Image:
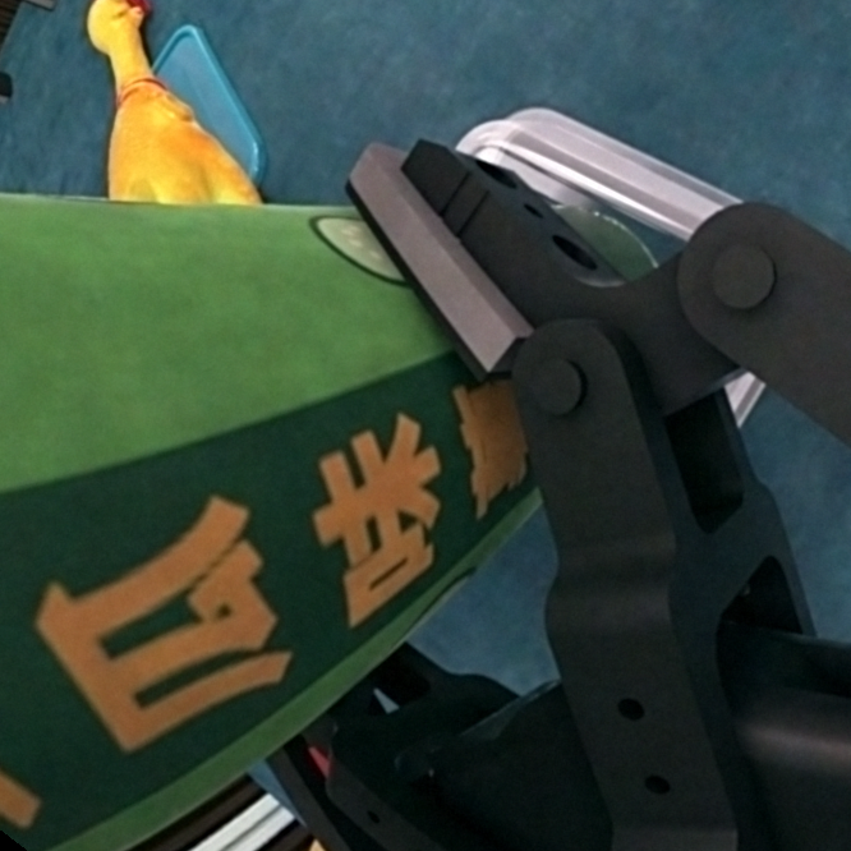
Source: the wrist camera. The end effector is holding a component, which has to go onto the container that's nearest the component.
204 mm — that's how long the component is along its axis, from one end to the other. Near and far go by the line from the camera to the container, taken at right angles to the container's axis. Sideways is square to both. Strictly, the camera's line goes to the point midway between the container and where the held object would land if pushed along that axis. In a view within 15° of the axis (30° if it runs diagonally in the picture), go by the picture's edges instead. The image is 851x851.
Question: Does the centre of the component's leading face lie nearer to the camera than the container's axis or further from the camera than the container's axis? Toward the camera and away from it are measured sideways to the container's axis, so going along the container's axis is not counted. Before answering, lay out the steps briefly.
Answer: Leading end at (563, 313), container at (557, 311)
Gap along the axis ≈ 5.5 mm
Pushed straight on, it lands at (569, 311)
Its miss has a component of 11.2 px nearer to the camera
Scale that way ≈ 3.07 px/mm
Offset = 11.2 / 3.07 = 3.6 mm
=> nearer

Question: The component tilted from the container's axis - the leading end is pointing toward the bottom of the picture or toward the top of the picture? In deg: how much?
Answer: up, 2°

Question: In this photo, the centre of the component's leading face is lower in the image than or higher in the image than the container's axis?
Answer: lower

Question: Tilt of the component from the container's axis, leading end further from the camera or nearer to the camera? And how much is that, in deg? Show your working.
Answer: If it were straight, the component would be seen about 19° from end-on
It's seen about 23° from end-on
Its back end leans 23 - 19 = 4° further from the camera, so its leading end points nearer to the camera
=> nearer, 4°
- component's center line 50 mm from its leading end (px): (486, 349)
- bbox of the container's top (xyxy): [372, 117, 786, 508]
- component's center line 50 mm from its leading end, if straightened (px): (495, 337)
